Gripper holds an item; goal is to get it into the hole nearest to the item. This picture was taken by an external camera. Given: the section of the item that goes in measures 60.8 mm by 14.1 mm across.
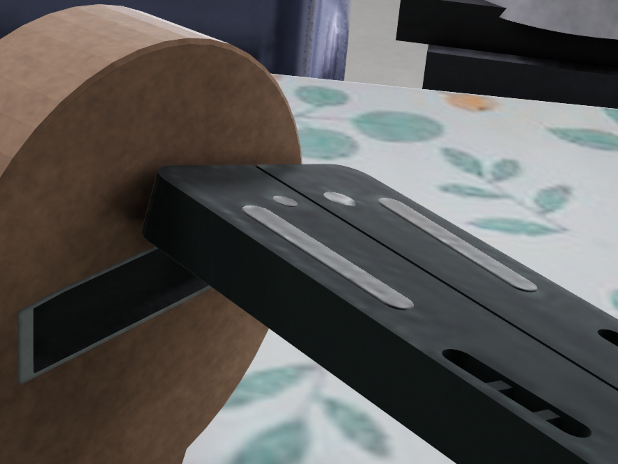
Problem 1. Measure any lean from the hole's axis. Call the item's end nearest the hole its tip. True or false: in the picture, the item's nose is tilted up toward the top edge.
True

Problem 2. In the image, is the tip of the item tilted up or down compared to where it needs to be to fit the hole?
up

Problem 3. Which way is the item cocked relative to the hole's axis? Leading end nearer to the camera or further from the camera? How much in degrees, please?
further, 7°

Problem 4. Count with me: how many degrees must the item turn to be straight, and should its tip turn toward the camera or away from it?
7 degrees, toward the camera.

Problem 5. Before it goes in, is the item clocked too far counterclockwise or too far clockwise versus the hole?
clockwise

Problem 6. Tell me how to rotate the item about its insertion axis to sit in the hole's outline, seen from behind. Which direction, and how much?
Counterclockwise, 13 degrees

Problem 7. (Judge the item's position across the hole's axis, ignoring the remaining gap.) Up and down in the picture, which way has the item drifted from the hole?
Up

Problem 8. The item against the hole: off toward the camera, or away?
away

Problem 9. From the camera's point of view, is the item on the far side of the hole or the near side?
The far side
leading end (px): [244, 193]
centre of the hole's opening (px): [144, 286]
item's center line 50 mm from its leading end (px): [408, 298]
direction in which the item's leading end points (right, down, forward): [-0.64, -0.43, 0.63]
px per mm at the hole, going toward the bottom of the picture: 4.7
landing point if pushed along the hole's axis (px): [224, 184]
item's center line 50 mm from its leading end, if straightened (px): [436, 277]
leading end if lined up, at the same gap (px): [164, 296]
